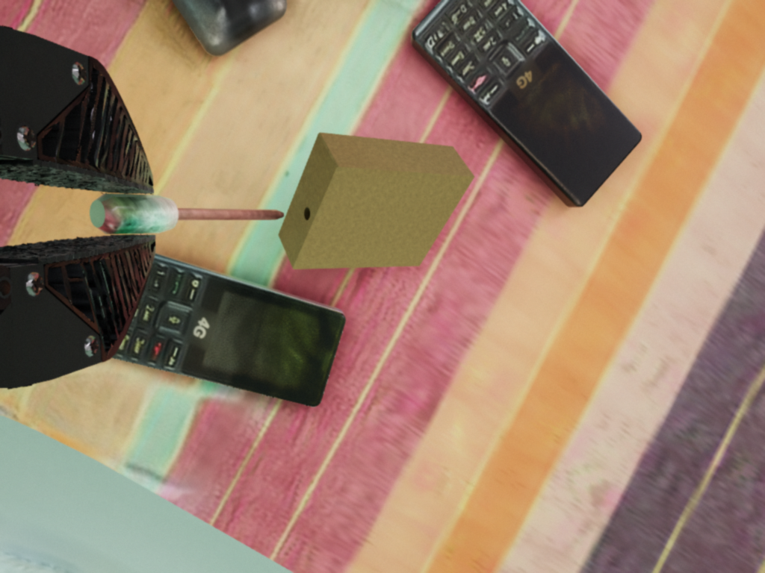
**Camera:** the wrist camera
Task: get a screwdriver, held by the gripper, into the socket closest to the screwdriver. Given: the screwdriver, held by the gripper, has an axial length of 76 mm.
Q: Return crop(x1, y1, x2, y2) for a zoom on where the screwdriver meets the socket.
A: crop(200, 150, 340, 290)
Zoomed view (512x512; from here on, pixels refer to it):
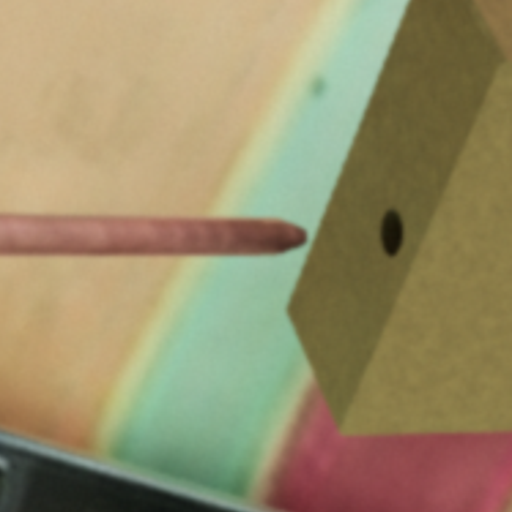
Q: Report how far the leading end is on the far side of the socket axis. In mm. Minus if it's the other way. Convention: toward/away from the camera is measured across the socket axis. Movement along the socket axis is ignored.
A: +8
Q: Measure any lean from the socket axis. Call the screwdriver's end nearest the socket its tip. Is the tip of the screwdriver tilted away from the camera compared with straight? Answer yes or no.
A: yes
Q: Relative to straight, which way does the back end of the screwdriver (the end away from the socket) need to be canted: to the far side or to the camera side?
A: Far side
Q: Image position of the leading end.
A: (300, 236)
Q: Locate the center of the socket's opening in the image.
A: (391, 232)
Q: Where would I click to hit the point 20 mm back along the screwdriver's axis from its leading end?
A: (157, 235)
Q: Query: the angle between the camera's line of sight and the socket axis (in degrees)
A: 63
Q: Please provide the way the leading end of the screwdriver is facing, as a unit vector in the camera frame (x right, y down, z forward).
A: [0.58, -0.09, 0.81]
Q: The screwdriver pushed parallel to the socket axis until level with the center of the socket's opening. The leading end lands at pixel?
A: (358, 237)
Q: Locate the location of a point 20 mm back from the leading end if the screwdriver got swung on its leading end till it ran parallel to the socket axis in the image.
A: (117, 231)
